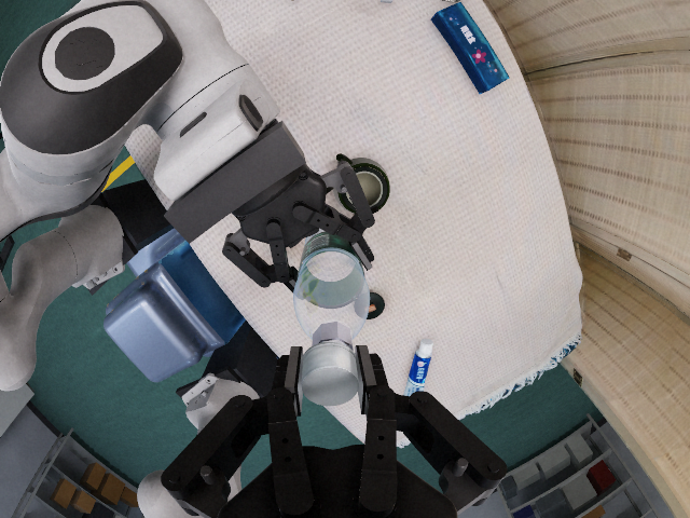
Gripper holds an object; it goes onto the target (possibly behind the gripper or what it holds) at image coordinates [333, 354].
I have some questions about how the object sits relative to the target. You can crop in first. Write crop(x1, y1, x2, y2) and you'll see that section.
crop(290, 300, 400, 410)
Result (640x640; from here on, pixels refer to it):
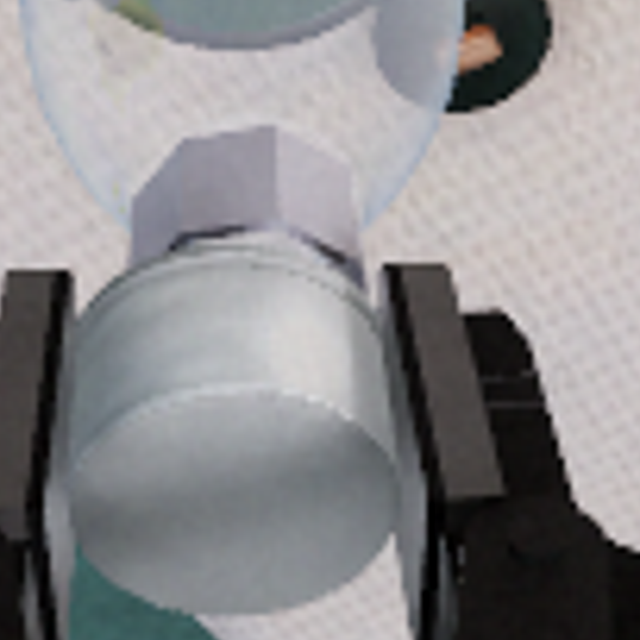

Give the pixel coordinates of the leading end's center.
(228, 368)

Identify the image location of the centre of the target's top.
(251, 318)

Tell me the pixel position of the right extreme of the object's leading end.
(392, 362)

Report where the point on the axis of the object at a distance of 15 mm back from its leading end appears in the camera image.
(232, 468)

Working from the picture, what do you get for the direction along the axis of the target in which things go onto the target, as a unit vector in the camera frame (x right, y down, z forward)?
[-0.06, -0.36, 0.93]

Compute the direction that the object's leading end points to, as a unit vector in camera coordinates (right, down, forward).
[-0.06, -0.37, 0.93]

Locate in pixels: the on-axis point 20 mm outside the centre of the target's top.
(256, 445)

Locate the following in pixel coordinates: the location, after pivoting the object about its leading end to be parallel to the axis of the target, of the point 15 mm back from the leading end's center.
(231, 467)

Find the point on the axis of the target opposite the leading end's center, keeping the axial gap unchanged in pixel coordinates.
(253, 357)

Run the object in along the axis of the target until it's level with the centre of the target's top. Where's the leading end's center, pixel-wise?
(228, 329)

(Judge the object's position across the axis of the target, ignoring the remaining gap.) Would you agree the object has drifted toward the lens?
No

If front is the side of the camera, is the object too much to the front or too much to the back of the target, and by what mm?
Too much to the back, 1.5 mm.

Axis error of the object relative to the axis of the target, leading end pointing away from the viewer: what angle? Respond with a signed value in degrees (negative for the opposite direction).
0
